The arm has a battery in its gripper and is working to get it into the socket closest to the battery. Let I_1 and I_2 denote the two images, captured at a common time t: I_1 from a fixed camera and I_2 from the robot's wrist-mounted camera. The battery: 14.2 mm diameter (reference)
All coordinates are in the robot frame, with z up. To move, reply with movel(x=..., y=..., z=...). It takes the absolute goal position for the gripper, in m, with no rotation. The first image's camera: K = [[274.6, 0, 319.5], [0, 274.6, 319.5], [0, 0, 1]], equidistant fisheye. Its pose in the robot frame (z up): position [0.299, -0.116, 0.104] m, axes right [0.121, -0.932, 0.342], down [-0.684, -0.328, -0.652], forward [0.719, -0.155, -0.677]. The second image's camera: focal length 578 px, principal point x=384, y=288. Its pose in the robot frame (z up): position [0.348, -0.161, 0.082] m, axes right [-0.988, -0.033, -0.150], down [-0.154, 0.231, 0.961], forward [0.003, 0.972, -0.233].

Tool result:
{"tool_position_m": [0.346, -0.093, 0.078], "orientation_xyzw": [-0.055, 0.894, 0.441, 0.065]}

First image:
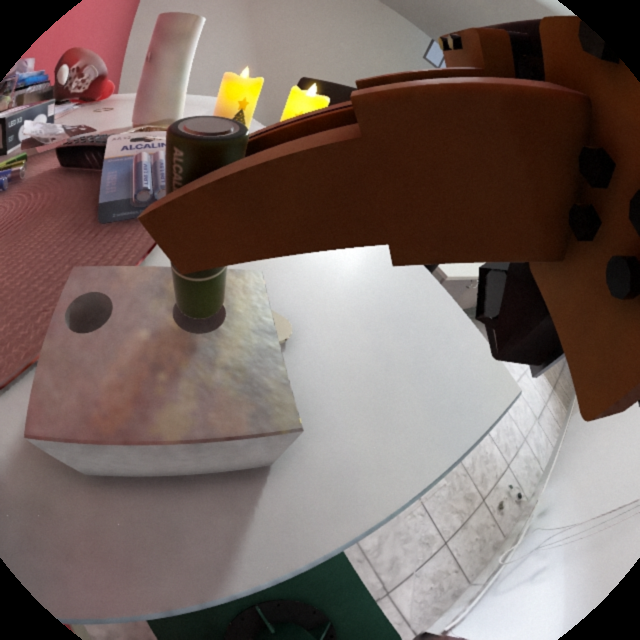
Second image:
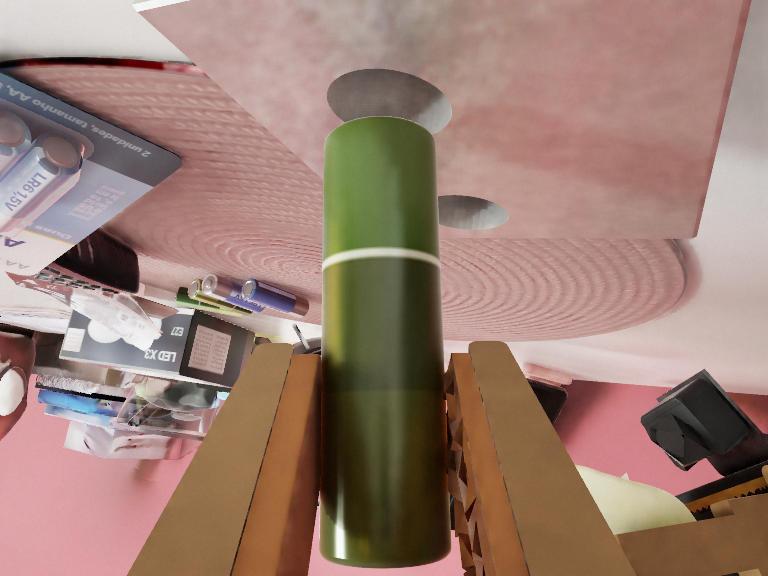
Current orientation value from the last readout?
[-0.055, 0.894, 0.441, 0.065]
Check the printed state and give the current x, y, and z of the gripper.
[0.346, -0.093, 0.078]
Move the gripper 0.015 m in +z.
movel(x=0.346, y=-0.093, z=0.093)
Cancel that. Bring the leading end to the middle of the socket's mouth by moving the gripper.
movel(x=0.345, y=-0.093, z=0.074)
